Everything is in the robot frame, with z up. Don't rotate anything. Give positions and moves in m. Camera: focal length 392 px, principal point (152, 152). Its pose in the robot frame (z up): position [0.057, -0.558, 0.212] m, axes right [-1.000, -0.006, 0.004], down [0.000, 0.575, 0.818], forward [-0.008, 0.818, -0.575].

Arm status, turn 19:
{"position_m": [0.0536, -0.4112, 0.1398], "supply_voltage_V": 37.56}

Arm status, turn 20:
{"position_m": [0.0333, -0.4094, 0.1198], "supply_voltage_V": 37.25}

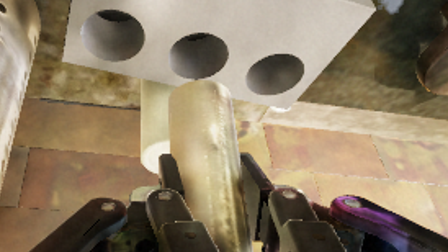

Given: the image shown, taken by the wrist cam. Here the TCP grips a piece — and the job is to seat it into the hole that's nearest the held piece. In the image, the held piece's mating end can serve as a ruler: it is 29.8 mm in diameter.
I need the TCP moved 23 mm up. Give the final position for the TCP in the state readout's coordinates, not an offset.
[0.0333, -0.4094, 0.1428]

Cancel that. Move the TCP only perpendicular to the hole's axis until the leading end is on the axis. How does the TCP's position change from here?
[-0.0021, 0.0019, 0.0000]

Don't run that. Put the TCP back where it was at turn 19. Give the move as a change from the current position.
[0.0203, -0.0018, 0.0200]
